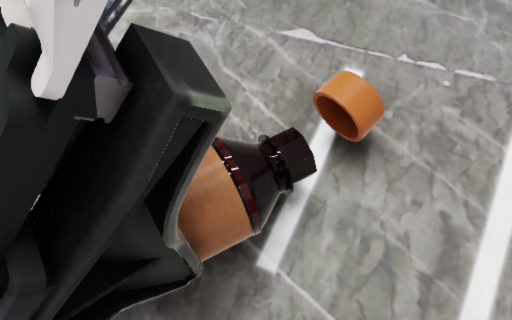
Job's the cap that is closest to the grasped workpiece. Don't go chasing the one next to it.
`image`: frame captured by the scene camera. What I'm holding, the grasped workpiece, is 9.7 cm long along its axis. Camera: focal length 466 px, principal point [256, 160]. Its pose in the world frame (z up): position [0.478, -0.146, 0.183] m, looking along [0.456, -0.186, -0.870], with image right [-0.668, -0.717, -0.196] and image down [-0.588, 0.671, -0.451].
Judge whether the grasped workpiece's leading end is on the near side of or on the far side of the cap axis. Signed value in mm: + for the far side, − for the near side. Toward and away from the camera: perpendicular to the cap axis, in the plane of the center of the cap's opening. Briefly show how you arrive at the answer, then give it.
Leading end at [303, 151], cap at [336, 117]
Gap along the axis ≈ 20.9 mm
Pushed straight in, it lands at [336, 119]
Its miss has a component of 1.4 px to the far side
Scale that way ≈ 0.85 px/mm
Offset = 1.4 / 0.85 = 1.6 mm
Final answer: 1.6

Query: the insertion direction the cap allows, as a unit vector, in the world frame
[0.00, -1.00, 0.00]

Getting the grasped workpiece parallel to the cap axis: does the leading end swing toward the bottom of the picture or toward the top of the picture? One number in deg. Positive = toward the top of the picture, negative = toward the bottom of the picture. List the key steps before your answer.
Leading end at [303, 151]
50 mm back along its center line: [196, 202]
If it were straight, that would be at [217, 233]
The difference has a component of 35.8 px toward the top of the picture
At about 2.47 px/mm, that's 35.8 / 2.47 = 14.5 mm
Its tail end leans asin(14.5 / 50) = 17° that way, so its leading end points toward the bottom of the picture
Final answer: 17

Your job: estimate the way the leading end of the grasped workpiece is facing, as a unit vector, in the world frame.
[-0.24, -0.95, -0.18]

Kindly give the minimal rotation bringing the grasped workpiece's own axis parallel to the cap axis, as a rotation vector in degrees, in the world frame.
[-10, 0, 14]

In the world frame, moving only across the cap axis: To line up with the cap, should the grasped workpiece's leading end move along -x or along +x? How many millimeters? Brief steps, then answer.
Move toward the bottom of the picture ≈ -0.5 mm, along [-0.91, 0.00, -0.41]
Move to the far side ≈ -1.7 mm, along [0.41, 0.00, -0.91]
x: -0.5 × -0.91 + -1.7 × 0.41 = -0.2 mm
Final answer: 0.2 mm -x
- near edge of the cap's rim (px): [344, 109]
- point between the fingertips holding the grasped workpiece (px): [188, 209]
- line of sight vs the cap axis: 69 deg
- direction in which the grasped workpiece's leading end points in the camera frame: [0.88, -0.42, 0.22]
